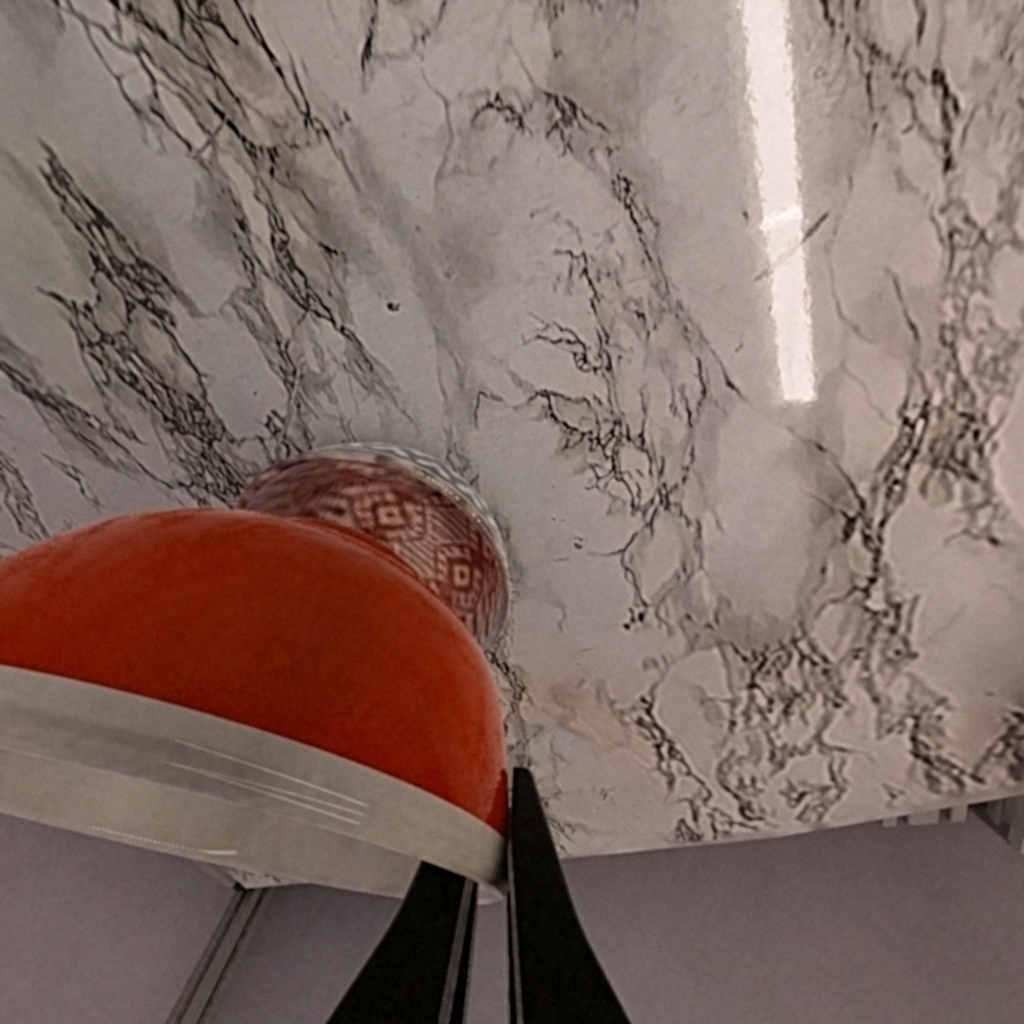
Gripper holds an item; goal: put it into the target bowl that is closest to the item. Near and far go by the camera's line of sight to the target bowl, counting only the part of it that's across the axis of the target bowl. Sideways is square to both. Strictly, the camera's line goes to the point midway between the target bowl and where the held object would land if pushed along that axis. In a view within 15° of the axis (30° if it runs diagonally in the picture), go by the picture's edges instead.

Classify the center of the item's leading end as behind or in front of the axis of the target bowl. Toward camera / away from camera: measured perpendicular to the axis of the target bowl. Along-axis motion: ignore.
In front

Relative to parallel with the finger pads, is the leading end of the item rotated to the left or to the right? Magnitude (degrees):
Right, 6°

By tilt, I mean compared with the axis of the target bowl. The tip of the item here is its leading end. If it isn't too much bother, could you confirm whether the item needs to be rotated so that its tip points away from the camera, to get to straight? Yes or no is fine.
Yes

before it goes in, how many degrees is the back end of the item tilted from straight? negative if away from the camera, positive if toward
-15°
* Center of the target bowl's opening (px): (367, 587)
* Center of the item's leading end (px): (339, 582)
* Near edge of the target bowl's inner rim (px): (436, 489)
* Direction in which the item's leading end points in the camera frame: [0.13, -0.68, 0.72]
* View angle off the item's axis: 60°
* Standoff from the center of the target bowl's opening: 41 mm
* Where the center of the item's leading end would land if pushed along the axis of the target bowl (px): (387, 517)
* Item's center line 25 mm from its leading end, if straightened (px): (291, 645)
